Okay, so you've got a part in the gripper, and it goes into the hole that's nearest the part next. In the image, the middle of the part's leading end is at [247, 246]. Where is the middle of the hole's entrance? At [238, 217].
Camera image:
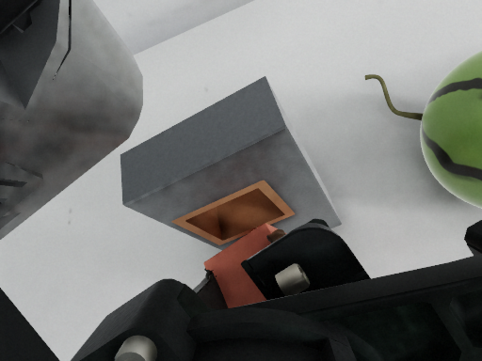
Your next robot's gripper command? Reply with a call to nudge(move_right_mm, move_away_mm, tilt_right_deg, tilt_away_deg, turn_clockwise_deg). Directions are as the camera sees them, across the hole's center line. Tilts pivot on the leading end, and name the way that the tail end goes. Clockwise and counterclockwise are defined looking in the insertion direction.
nudge(-0.9, -14.3, -12, -3, 2)
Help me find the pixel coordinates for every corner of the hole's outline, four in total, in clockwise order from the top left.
[184, 220], [258, 187], [285, 214], [222, 240]
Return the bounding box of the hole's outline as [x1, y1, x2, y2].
[184, 187, 285, 240]
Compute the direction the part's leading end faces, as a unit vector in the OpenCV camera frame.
[-0.44, -0.78, 0.45]
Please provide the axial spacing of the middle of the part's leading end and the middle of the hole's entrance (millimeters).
10 mm
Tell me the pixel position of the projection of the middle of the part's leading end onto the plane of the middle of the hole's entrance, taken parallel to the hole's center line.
[243, 228]
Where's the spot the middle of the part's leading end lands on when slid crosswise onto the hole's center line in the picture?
[243, 236]
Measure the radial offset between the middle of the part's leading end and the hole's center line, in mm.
14 mm
